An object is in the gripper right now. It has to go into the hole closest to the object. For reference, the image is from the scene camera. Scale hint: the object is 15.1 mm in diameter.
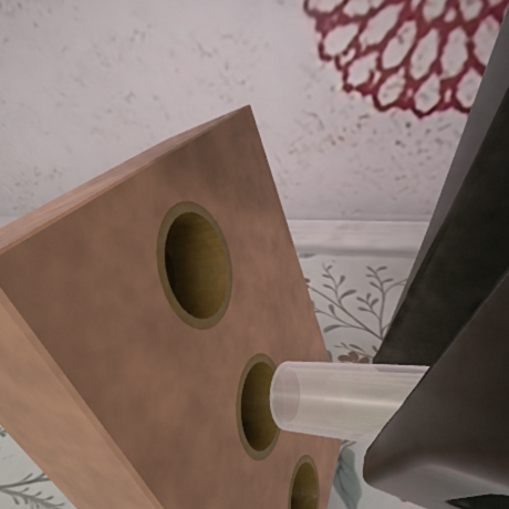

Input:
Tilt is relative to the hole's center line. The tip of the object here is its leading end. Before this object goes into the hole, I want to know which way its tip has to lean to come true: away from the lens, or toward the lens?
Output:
Toward the lens
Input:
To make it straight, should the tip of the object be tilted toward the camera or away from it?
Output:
The tip should be tilted 5.5° toward the camera.
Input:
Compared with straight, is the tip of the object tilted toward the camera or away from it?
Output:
The tip is tilted 5.5° away from the camera.
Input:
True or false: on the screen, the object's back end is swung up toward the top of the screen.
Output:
False
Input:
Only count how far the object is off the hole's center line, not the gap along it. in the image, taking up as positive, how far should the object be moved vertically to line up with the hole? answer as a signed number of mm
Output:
-2.4 mm
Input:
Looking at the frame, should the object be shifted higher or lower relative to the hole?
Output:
Lower
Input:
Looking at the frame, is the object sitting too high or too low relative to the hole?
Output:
Too high
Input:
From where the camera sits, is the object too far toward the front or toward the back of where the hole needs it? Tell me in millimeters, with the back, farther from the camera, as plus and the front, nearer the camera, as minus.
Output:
+7.8 mm
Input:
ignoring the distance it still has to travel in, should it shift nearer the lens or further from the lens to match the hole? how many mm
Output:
nearer the lens, 7.8 mm
